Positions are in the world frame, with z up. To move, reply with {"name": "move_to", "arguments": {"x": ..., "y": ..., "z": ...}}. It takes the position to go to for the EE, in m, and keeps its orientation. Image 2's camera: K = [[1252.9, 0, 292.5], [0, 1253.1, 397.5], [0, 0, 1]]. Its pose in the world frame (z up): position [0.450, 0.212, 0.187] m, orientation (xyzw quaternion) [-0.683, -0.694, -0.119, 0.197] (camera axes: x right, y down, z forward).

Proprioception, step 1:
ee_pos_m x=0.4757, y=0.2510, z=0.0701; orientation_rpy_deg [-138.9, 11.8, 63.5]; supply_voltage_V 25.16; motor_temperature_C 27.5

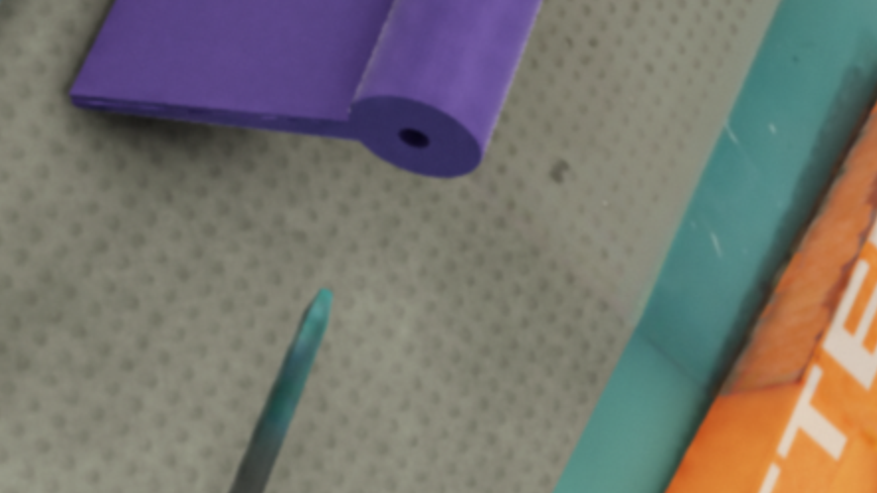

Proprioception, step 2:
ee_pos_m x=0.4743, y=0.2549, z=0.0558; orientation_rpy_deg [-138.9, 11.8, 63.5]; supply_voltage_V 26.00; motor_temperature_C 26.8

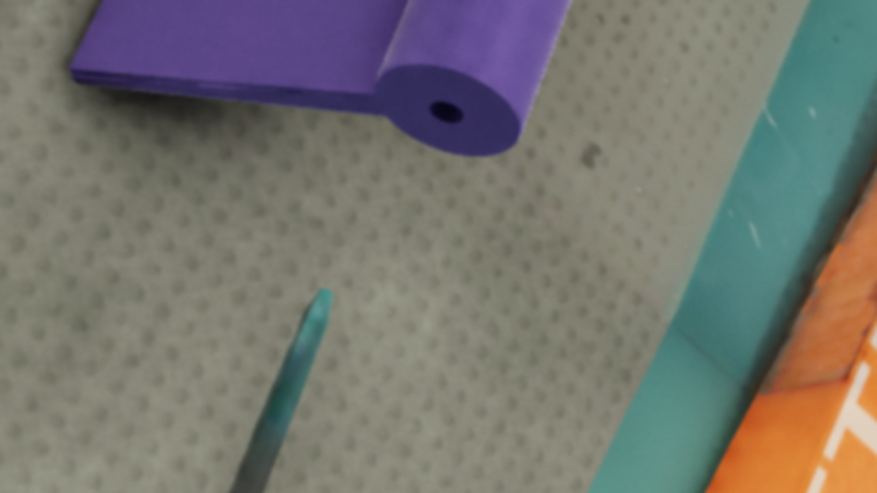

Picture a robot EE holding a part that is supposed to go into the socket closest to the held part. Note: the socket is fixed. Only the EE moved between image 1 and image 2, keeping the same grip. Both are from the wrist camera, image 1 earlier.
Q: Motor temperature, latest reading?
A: 26.8 C
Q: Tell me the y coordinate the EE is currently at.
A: 0.2549
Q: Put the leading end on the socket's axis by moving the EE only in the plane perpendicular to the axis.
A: {"name": "move_to", "arguments": {"x": 0.4758, "y": 0.2583, "z": 0.0617}}
